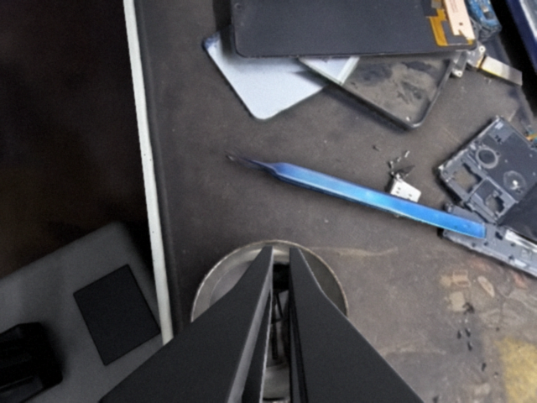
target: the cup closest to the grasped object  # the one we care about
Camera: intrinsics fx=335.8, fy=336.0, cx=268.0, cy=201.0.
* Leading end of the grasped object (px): [280, 273]
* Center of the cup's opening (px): [271, 316]
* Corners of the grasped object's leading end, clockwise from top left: [271, 261], [291, 261], [290, 285], [270, 284]
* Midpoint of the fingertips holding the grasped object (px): [281, 259]
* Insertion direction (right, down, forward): [-0.08, 0.28, 0.96]
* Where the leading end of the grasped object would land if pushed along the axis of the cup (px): [280, 273]
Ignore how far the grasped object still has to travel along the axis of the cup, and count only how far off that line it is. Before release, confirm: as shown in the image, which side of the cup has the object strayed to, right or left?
Right
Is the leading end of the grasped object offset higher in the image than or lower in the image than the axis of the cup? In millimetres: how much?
15.3 mm higher
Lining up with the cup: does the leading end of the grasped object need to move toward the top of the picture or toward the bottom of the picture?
Down
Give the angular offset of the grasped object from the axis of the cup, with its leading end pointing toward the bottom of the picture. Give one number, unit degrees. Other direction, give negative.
-15
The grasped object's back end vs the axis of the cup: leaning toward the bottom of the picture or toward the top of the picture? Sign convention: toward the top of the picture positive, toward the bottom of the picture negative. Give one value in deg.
-15
